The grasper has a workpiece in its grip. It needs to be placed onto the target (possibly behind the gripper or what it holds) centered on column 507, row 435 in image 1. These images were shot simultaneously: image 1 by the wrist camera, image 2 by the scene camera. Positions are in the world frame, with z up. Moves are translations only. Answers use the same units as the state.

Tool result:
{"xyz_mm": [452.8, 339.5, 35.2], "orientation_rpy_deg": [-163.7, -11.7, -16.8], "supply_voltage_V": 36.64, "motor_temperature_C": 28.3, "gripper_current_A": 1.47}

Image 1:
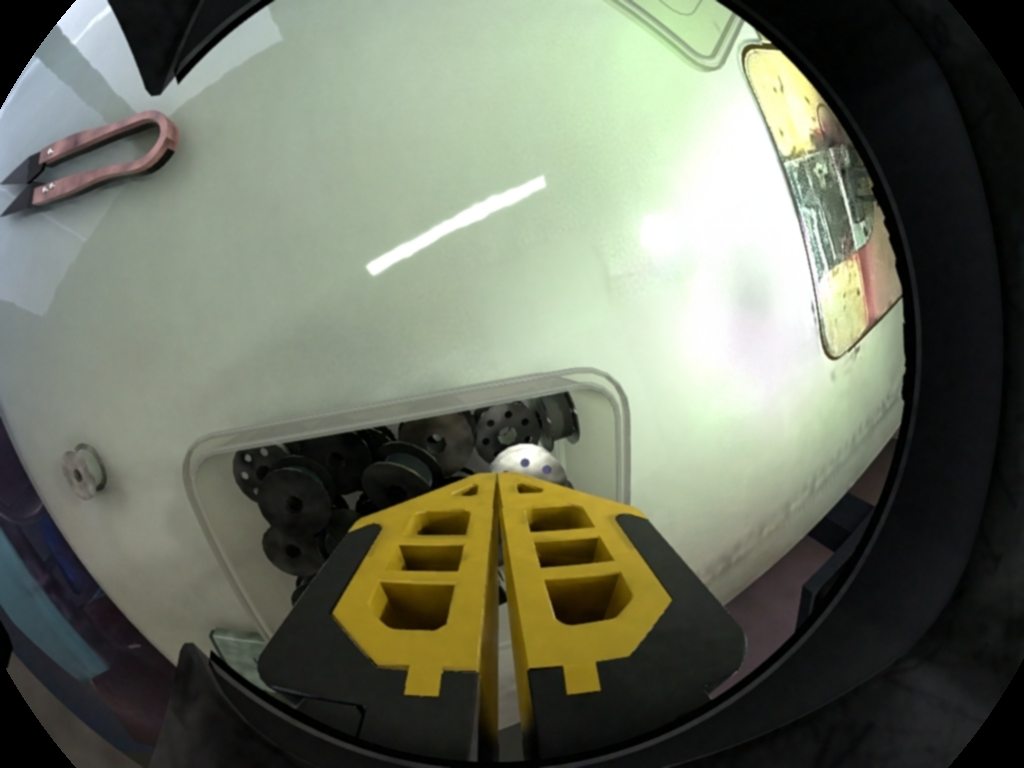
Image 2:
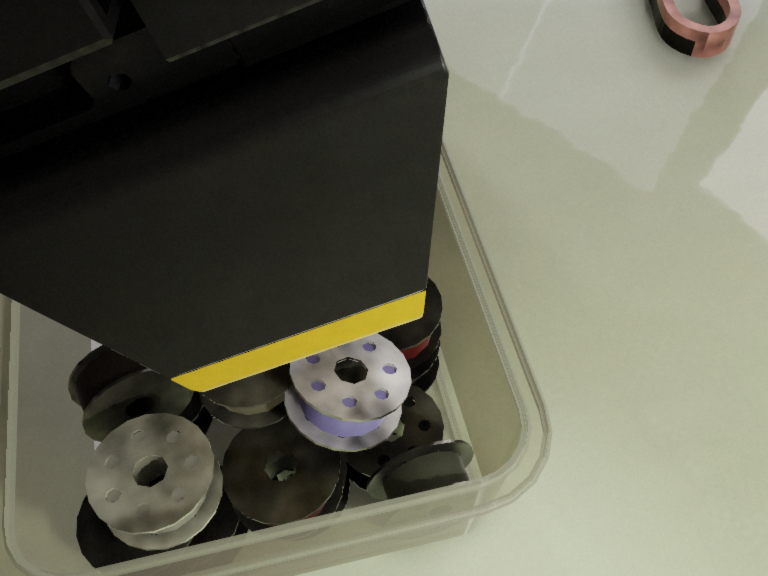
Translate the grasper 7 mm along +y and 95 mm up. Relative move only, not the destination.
[0.0, 7.0, 95.0]
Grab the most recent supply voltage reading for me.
36.64 V
